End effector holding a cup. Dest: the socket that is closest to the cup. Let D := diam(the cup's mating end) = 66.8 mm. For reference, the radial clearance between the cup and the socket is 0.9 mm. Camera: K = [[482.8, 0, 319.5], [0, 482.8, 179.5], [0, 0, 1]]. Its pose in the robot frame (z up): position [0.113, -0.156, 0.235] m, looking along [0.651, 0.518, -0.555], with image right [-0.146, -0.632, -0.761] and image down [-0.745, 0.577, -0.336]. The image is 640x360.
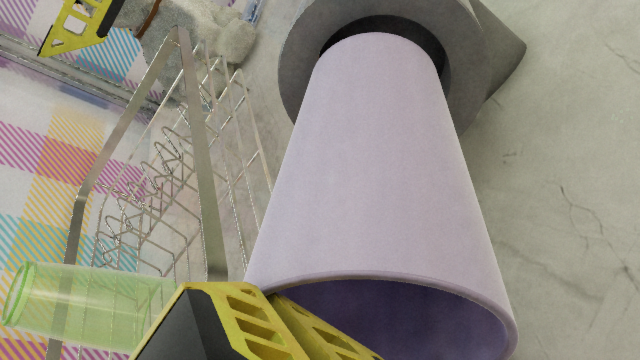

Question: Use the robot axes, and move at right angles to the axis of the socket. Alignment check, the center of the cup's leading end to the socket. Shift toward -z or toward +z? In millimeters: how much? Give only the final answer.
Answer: 4.2 mm -z

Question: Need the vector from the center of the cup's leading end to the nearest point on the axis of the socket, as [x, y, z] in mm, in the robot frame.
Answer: [-1.4, -0.3, -4.2]

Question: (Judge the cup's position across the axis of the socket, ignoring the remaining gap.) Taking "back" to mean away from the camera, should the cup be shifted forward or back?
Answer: back

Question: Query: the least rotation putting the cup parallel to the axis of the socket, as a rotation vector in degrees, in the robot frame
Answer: [3, 9, 8]

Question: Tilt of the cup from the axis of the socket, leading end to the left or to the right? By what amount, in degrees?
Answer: 1.1° left

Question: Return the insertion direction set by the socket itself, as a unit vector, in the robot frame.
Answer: [0.95, 0.00, -0.33]

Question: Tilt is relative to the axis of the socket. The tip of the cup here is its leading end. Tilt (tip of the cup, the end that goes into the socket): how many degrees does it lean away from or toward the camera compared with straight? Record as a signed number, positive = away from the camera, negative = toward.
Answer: -12.6°

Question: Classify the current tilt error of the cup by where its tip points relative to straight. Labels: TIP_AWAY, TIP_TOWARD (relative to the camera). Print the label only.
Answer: TIP_TOWARD
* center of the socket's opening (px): (380, 83)
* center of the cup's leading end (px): (373, 86)
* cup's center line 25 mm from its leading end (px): (372, 120)
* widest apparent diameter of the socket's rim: 138 px
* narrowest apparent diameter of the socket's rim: 126 px
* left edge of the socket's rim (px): (312, 82)
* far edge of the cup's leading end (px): (371, 131)
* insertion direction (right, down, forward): [0.11, -0.59, 0.80]
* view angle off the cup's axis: 38.2°
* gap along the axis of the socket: 8.8 mm
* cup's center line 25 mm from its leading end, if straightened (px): (372, 110)
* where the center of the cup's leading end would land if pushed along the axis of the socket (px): (373, 78)
